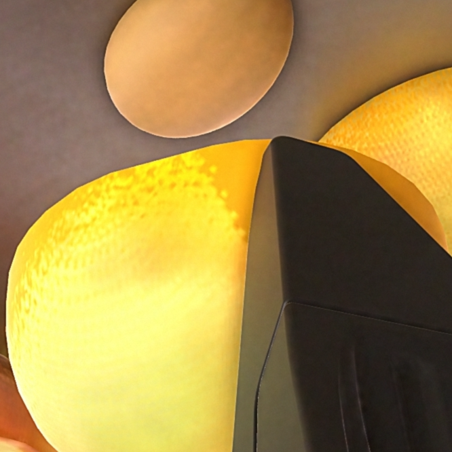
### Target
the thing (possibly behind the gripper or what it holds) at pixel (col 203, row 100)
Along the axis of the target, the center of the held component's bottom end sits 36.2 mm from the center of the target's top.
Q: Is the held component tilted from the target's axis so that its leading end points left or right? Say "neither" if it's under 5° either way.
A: neither

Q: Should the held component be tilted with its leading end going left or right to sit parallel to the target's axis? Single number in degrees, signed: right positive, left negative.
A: -1

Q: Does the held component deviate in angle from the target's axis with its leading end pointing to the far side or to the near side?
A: Far side

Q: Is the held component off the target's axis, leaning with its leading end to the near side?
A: No

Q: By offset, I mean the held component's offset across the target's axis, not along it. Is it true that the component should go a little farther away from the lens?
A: No

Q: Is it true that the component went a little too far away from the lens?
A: Yes
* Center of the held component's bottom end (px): (229, 291)
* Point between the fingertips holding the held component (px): (217, 294)
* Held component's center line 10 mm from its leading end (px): (235, 346)
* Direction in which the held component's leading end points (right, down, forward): [-0.07, -0.79, 0.60]
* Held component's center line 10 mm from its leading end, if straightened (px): (236, 349)
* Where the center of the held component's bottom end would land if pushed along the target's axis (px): (209, 118)
